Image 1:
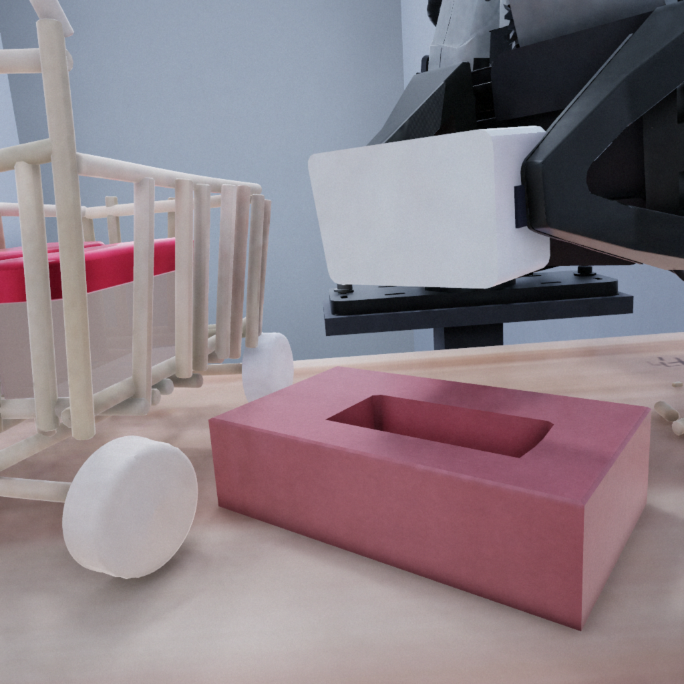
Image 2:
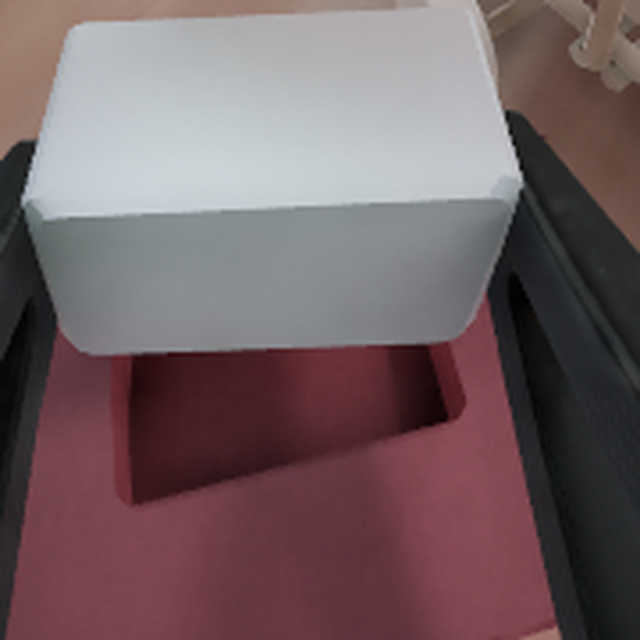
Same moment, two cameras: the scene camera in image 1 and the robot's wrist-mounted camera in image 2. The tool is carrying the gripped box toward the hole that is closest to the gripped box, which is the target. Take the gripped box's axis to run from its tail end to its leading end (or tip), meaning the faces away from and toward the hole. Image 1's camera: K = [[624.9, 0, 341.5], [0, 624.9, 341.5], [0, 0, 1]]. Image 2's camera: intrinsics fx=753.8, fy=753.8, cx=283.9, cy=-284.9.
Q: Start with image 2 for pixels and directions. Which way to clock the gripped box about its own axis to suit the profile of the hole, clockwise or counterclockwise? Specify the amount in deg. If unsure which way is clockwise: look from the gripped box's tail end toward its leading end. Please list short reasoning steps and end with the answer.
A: Across its leading end, its midline runs from (97, 259) to (450, 243)
Matched to the hole, that would run from (93, 291) to (442, 214)
So it's rolled about 9° clockwise
So: counterclockwise, 9°
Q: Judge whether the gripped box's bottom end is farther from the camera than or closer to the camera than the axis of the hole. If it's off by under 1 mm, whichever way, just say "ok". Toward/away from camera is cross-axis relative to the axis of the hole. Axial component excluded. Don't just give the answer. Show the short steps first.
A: Image 2: leading end at (274, 251), hole at (281, 360)
Image 1: leading end at (432, 278), hole at (437, 421)
Let g be the gap along the axis, d the offset away from image 2's camera, and s the offset to the right in image 2
s ≈ 0.2 mm
In image 2 it looks 10.9 mm out along the axis: 0.31 g + 0.95 d = 10.9
In image 1 it looks 33.5 mm out along the axis: 0.94 g - 0.29 d + 0.19 s = 33.5
Solving: g = 35.6 mm, d = -0.1 mm
So: ok
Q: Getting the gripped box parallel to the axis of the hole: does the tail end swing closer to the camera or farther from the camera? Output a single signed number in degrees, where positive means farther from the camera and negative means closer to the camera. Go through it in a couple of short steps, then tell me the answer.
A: If it were straight, the gripped box would be seen about 23° from end-on
It's seen about 27° from end-on
Its tail end leans 27 - 23 = 4° farther from the camera, so its leading end points closer to the camera
So: -4
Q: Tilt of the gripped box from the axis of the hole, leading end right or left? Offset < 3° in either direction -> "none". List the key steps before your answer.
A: Leading end at (274, 251)
30 mm back along its center line: (263, 106)
If it were straight, that would be at (262, 122)
The difference has a component of 2.3 px right
At about 8.99 px/mm, that's 2.3 / 8.99 = 0.3 mm
Its tail end leans asin(0.3 / 30) = 1° that way, so its leading end points left
So: none
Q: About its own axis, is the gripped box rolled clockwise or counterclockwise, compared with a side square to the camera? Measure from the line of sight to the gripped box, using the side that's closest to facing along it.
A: clockwise
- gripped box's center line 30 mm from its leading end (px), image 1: (422, 147)
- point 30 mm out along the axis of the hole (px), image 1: (433, 302)
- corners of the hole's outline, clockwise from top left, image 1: (325, 419), (375, 393), (559, 422), (522, 458)
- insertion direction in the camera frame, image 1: [0.06, 0.97, 0.22]
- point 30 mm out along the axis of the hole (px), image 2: (273, 271)
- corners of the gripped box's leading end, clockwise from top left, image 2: (112, 174), (433, 159), (471, 346), (78, 365)
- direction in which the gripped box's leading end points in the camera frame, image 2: [0.03, 0.88, 0.47]
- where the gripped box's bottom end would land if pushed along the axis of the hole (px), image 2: (283, 360)
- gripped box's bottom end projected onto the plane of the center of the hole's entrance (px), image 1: (436, 420)
